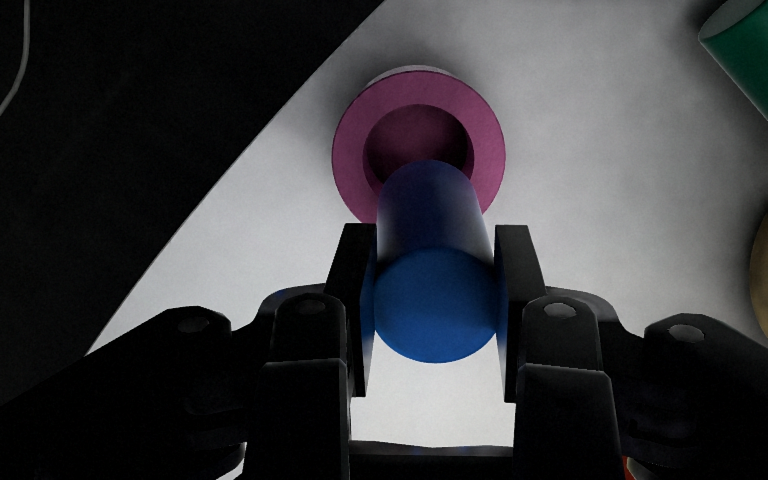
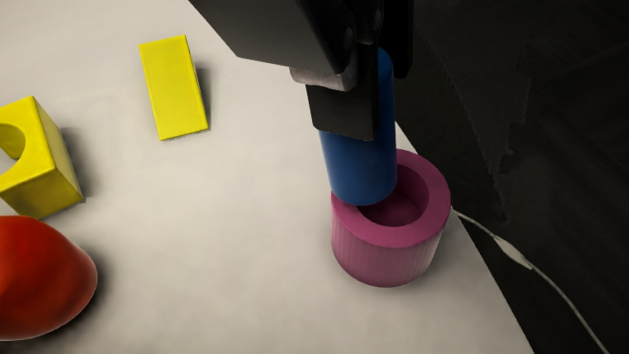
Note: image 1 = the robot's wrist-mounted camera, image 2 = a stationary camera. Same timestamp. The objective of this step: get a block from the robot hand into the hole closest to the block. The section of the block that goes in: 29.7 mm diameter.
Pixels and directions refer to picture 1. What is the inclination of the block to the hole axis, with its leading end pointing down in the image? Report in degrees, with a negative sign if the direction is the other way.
-8
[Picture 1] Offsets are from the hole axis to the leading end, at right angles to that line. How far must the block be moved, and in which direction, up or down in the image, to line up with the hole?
12.4 mm up
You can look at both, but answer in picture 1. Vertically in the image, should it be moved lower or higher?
Higher
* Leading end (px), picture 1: [427, 205]
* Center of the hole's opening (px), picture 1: [418, 159]
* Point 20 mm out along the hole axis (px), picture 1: [419, 172]
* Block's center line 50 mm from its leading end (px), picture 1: [432, 285]
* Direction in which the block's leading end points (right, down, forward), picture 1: [0.03, -0.41, 0.91]
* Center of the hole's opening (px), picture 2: [390, 193]
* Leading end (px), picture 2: [363, 179]
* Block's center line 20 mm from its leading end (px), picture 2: [359, 147]
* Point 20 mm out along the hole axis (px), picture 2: [395, 166]
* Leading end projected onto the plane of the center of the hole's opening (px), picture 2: [362, 188]
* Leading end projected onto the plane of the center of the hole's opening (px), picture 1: [426, 200]
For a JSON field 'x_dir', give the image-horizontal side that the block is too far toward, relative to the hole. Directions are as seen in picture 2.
left
